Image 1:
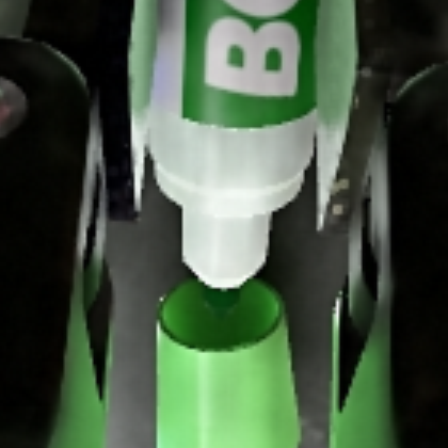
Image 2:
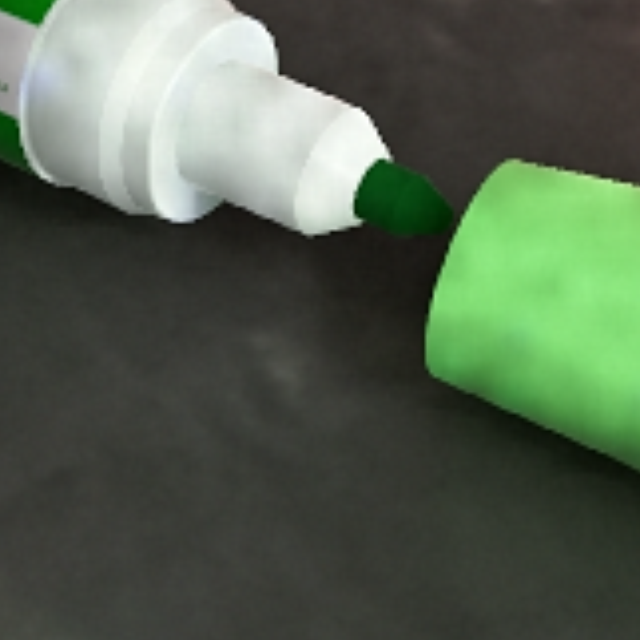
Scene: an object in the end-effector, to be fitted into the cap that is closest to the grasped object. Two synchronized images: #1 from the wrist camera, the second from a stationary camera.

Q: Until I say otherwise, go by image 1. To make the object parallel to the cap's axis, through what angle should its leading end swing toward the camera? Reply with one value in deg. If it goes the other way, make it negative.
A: 1
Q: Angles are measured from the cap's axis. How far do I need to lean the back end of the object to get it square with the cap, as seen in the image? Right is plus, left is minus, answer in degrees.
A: -6°
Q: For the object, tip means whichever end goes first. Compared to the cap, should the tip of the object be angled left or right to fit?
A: Right.
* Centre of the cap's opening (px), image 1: (220, 310)
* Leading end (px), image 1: (220, 315)
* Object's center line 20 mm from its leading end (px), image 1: (229, 168)
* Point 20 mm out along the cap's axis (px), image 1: (211, 167)
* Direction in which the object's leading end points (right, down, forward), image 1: [-0.04, 0.91, 0.42]
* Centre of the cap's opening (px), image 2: (475, 270)
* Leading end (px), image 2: (449, 221)
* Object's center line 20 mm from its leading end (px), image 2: (206, 119)
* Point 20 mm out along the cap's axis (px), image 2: (219, 184)
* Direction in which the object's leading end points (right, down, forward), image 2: [0.77, 0.43, -0.48]
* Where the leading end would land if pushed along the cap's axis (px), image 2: (479, 231)
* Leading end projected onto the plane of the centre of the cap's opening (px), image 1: (221, 329)
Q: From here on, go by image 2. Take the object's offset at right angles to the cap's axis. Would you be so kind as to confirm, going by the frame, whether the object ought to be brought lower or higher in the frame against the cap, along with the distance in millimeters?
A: Lower, 2.4 mm
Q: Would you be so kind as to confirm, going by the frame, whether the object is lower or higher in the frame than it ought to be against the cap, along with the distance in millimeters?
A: Higher, 2.4 mm
